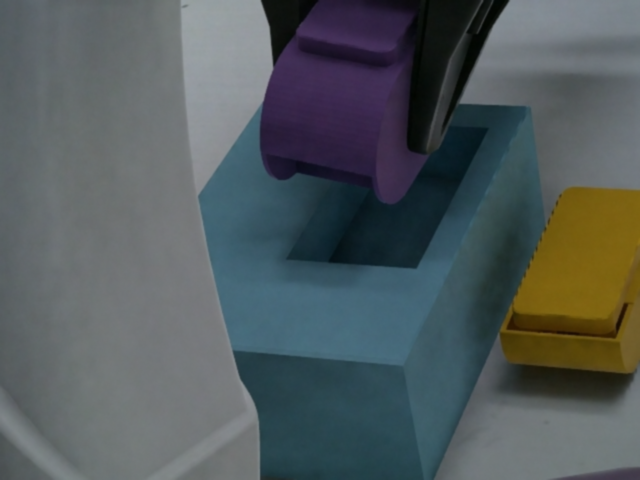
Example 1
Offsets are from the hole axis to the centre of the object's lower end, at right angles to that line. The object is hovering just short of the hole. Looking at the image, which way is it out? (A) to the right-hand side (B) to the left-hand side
B
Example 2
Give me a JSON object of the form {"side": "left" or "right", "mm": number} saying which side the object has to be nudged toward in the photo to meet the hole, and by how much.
{"side": "right", "mm": 3.4}
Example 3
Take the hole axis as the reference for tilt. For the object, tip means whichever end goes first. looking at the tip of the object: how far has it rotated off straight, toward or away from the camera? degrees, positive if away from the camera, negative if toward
+6.6°
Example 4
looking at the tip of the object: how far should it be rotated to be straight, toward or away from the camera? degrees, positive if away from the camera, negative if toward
-6.6°
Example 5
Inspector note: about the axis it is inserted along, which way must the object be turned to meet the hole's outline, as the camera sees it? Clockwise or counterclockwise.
counterclockwise
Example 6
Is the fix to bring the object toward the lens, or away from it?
Toward the lens, 2.2 mm.
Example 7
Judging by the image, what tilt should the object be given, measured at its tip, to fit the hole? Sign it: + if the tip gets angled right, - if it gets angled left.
5.0°
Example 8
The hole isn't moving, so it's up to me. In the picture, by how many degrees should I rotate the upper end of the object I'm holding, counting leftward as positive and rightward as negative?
5.0°
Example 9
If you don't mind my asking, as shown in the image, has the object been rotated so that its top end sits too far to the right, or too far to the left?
Its top end sits 5.0° too far to the right.
